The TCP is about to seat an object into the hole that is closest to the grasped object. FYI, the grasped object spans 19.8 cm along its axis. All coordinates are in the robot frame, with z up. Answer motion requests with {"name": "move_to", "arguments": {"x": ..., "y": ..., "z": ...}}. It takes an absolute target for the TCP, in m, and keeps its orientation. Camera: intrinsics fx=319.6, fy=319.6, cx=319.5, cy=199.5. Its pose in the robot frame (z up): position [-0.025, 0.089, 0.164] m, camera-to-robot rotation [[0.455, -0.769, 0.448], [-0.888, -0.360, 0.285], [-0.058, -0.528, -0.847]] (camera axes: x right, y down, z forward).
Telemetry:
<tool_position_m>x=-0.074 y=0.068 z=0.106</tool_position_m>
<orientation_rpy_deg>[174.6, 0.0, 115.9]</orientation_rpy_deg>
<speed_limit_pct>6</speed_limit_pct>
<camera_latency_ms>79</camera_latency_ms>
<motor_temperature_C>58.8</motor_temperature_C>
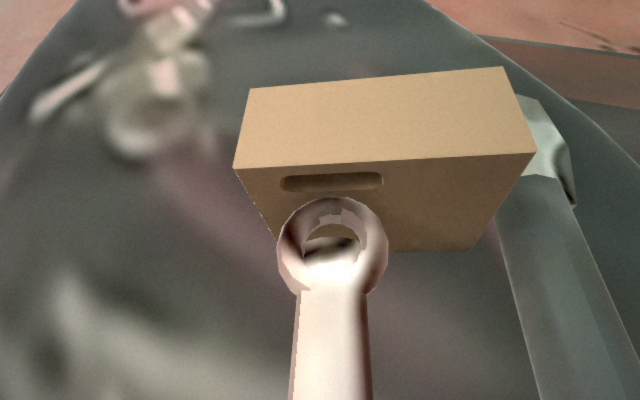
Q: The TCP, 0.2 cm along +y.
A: {"name": "move_to", "arguments": {"x": -0.074, "y": 0.070, "z": 0.106}}
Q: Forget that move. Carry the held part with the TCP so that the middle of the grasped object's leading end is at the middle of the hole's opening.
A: {"name": "move_to", "arguments": {"x": -0.072, "y": 0.069, "z": 0.110}}
